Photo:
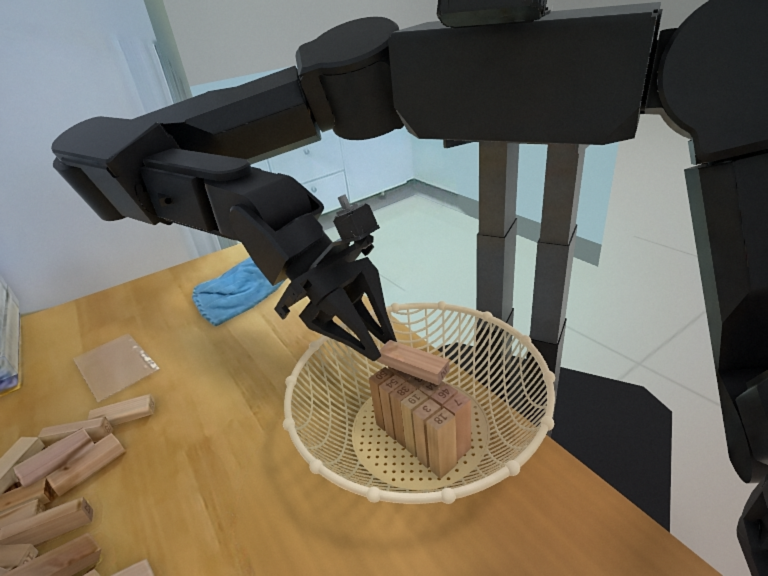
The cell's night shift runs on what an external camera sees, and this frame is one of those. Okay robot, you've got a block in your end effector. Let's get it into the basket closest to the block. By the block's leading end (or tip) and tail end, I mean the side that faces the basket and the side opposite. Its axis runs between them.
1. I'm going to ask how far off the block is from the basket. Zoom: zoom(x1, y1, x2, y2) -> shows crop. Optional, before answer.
zoom(200, 146, 630, 576)
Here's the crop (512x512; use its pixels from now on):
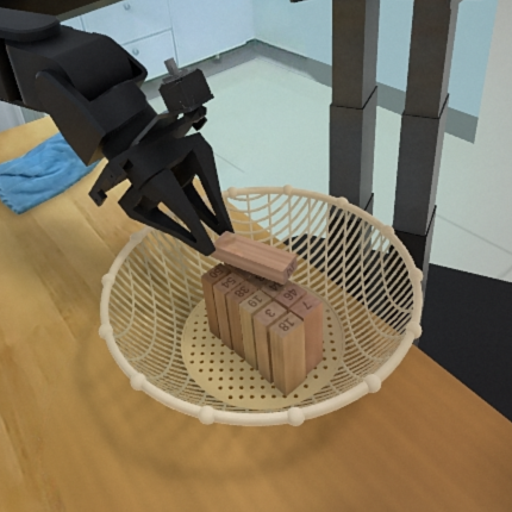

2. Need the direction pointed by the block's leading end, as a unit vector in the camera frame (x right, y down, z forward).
[0.12, 0.84, 0.53]

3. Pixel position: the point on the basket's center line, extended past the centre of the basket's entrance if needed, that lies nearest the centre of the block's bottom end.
x=255, y=272

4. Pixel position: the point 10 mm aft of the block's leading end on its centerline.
x=253, y=253

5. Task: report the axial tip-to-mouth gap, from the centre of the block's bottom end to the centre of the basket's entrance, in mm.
3.0

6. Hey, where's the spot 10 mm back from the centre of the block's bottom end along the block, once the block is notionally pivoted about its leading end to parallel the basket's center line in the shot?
x=253, y=253

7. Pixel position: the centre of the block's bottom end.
x=254, y=263

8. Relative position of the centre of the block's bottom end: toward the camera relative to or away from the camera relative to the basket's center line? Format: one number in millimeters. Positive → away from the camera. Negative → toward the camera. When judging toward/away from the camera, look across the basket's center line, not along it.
10.9

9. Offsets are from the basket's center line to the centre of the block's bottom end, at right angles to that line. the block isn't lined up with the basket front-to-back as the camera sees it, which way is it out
back, away from the camera

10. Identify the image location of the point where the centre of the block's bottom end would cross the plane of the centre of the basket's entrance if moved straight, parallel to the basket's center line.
x=254, y=265

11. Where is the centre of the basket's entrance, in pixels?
x=256, y=275

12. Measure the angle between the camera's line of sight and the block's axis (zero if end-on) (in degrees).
48

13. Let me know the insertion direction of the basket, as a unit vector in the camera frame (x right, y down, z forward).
[0.11, 0.84, 0.54]

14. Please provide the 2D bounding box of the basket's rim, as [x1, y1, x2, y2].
[105, 188, 415, 413]

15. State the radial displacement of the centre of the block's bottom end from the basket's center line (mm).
10.9
